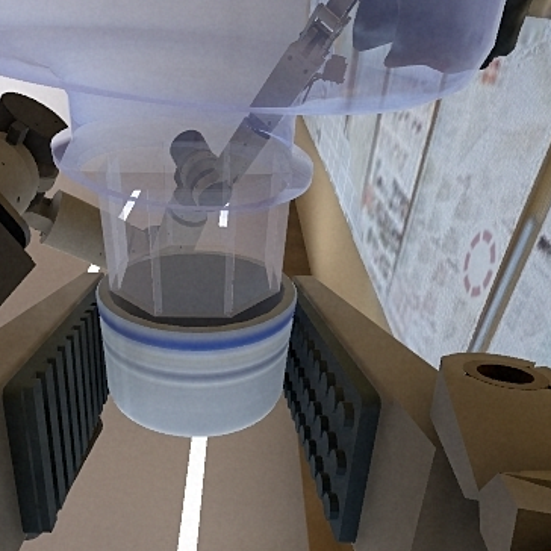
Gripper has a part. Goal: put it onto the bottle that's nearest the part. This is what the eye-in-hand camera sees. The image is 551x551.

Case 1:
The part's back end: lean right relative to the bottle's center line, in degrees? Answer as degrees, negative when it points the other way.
-1
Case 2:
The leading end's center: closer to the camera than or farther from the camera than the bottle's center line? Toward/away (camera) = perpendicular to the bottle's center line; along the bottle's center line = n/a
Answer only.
farther
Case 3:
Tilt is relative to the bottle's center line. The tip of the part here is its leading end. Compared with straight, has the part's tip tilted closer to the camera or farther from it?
Farther from the camera.
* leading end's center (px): (196, 284)
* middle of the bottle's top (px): (196, 275)
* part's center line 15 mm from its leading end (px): (195, 359)
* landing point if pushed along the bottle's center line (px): (196, 270)
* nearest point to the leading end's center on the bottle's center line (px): (196, 289)
